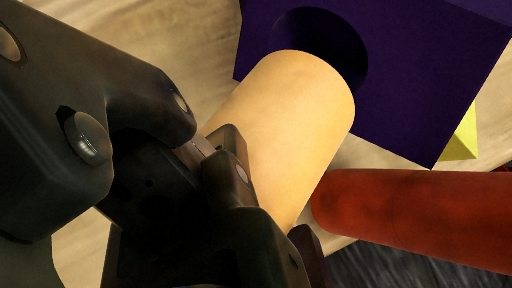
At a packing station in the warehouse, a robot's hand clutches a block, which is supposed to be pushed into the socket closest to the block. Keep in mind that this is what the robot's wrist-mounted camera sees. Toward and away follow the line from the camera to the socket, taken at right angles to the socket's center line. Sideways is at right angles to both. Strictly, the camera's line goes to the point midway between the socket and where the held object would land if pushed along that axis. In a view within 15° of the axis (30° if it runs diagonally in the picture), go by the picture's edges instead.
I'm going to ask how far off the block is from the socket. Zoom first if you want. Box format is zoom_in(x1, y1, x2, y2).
zoom_in(220, 0, 450, 230)
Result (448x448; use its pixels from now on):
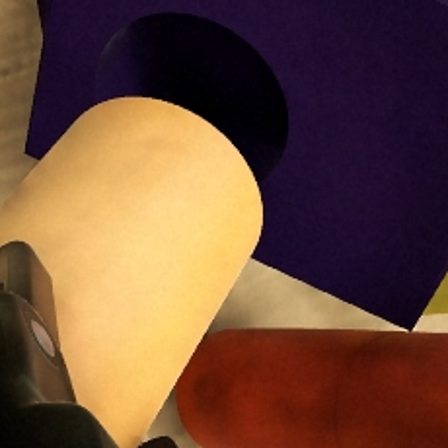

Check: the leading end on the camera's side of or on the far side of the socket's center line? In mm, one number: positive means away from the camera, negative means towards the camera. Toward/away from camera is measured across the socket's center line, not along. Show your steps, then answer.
Leading end at (159, 191), socket at (188, 109)
Gap along the axis ≈ 27.0 mm
Pushed straight in, it lands at (215, 111)
Its miss has a component of 13.7 px towards the camera
Scale that way ≈ 4.13 px/mm
Offset = 13.7 / 4.13 = 3.3 mm
=> -3.3

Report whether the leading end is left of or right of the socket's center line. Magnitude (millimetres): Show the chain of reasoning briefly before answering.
Leading end at (159, 191), socket at (188, 109)
Gap along the axis ≈ 27.0 mm
Pushed straight in, it lands at (215, 111)
Its miss has a component of 23.1 px right
Scale that way ≈ 5.19 px/mm
Offset = 23.1 / 5.19 = 4.5 mm
=> 4.5 mm right

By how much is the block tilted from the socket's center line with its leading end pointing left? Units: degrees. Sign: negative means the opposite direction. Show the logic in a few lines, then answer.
Leading end at (159, 191)
30 mm back along its center line: (83, 297)
If it were straight, that would be at (85, 298)
The difference has a component of 2.5 px left
At about 6.31 px/mm, that's 2.5 / 6.31 = 0.4 mm
Its tail end leans asin(0.4 / 30) = 1° that way, so its leading end points right
=> -1

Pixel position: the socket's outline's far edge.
(143, 173)

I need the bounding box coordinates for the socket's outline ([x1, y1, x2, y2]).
[95, 13, 288, 196]

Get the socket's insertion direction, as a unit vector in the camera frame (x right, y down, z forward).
[0.44, -0.62, 0.65]

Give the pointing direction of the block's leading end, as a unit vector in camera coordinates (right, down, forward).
[0.46, -0.61, 0.65]
